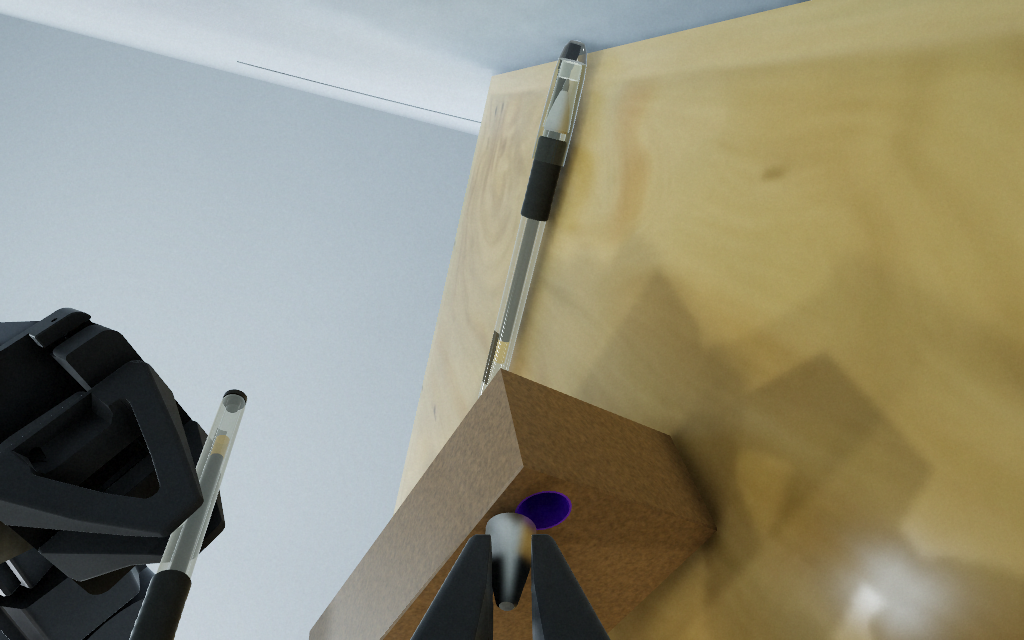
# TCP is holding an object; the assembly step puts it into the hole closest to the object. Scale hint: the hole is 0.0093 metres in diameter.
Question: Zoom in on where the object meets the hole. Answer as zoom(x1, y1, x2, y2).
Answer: zoom(420, 440, 620, 640)
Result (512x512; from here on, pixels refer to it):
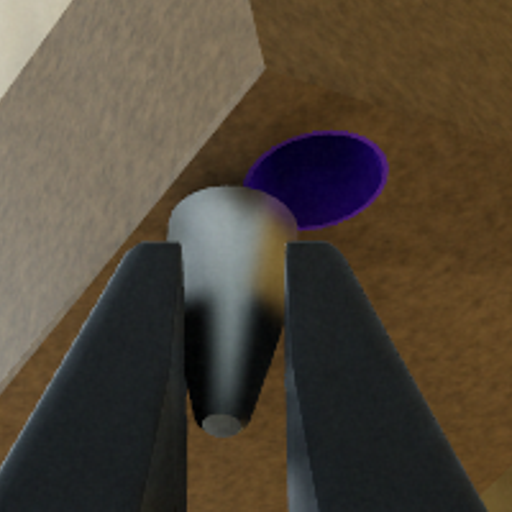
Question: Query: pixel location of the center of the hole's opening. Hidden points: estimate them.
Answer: (315, 181)
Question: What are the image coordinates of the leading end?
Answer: (233, 229)
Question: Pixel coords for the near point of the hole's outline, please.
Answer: (307, 136)
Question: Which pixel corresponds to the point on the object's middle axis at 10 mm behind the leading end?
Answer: (225, 360)
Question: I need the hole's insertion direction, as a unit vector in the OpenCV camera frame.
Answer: [-0.16, -0.56, 0.82]
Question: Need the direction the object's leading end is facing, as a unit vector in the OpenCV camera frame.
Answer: [0.05, -0.55, 0.83]
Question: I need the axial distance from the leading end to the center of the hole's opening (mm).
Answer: 1.7
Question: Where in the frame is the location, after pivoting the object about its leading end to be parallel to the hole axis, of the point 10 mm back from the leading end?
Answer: (258, 359)
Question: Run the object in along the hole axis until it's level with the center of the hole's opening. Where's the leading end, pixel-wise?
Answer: (229, 208)
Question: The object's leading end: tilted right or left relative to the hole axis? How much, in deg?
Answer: 11° right
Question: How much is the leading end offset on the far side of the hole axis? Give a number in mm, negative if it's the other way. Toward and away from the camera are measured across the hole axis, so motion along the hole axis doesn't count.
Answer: +0.7
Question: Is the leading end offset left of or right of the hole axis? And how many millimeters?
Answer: 6.2 mm left
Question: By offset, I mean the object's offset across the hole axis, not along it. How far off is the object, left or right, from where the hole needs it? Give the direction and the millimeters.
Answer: 6.2 mm left
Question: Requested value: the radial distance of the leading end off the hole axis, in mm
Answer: 6.2
